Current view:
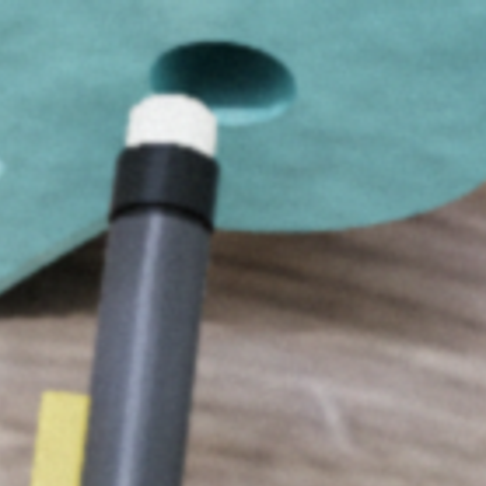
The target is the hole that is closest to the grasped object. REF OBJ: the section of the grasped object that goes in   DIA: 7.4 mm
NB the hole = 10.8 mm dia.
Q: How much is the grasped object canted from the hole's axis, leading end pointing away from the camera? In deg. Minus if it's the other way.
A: -6
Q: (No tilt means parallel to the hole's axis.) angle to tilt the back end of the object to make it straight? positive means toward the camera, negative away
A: +6°
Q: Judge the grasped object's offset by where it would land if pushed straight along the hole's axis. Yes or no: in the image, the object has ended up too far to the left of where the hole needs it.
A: Yes
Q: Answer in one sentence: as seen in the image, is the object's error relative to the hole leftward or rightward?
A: Its error is leftward.
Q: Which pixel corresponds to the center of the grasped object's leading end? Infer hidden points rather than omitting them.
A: (175, 110)
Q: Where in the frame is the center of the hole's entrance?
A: (222, 84)
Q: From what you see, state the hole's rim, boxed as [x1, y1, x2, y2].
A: [148, 41, 297, 124]
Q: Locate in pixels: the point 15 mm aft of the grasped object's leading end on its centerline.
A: (153, 285)
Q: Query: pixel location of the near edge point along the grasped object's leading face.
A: (176, 90)
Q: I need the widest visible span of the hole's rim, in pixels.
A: 149
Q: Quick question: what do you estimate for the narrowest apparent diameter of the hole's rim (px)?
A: 82
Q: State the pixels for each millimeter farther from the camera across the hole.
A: 7.6
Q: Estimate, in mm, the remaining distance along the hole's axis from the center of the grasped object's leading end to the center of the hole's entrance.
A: 3.0 mm
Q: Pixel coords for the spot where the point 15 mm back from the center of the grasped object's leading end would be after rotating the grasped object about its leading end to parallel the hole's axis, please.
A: (153, 276)
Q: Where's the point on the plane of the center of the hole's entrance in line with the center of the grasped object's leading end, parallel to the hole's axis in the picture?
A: (179, 80)
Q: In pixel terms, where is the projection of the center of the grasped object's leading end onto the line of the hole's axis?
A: (219, 114)
